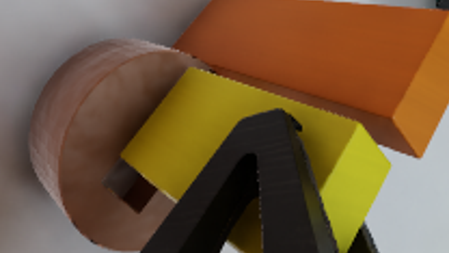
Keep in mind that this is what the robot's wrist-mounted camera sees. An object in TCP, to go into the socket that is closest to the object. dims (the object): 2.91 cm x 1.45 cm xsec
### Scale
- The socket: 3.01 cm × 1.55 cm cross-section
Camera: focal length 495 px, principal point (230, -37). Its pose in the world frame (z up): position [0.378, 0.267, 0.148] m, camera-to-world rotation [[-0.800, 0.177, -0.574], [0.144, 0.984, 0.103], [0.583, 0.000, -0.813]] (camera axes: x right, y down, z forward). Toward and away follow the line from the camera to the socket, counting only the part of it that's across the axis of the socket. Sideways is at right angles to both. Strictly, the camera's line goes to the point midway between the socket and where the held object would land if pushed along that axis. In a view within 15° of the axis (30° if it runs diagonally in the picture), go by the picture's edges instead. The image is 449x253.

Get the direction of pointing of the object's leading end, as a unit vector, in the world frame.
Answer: [0.01, -0.01, -1.00]

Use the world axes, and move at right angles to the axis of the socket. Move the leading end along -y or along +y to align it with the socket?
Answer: +y

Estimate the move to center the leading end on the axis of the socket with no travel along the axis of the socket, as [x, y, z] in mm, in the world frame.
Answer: [4.7, 5.6, 0.0]

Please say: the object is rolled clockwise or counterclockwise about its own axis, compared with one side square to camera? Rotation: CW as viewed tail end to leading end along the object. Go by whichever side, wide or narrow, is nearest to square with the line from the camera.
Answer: Clockwise

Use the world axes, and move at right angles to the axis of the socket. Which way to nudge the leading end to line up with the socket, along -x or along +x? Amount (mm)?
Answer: 5 mm +x

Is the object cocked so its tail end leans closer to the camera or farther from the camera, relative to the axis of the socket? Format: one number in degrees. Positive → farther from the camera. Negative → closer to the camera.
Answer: +0.7
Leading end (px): (172, 124)
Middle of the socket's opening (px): (158, 149)
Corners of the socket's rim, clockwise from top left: (177, 87), (209, 121), (138, 215), (99, 182)
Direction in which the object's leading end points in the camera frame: [-0.59, -0.01, 0.81]
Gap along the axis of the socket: 1 mm
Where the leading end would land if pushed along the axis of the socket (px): (170, 123)
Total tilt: 0.7°
